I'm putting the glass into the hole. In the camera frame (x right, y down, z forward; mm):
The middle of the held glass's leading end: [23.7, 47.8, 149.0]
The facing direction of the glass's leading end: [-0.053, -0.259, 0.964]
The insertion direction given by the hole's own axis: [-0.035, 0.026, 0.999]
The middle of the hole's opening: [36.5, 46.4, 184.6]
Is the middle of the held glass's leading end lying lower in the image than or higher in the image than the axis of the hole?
Lower
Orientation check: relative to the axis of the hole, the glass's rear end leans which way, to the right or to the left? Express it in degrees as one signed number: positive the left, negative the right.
-1.1
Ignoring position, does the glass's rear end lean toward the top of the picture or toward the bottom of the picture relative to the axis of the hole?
Down
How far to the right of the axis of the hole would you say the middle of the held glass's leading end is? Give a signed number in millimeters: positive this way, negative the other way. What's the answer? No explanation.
-14.1
